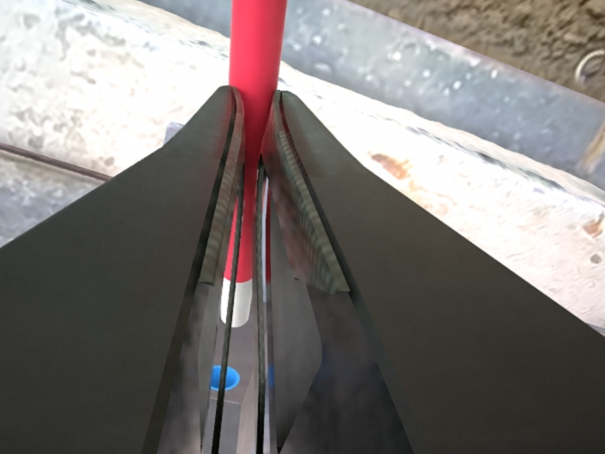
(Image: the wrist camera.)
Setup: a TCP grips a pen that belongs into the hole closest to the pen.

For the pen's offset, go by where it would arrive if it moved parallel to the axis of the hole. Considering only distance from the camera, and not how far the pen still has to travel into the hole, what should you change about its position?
Move it farther from the camera
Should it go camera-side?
No.
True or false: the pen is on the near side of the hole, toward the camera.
True
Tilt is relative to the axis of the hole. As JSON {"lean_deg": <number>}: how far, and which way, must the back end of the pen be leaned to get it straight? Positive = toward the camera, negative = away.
{"lean_deg": -21}
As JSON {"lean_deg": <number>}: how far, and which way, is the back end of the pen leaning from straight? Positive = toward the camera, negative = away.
{"lean_deg": 21}
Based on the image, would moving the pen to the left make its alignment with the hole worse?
No
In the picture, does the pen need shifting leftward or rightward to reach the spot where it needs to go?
It needs shifting leftward.
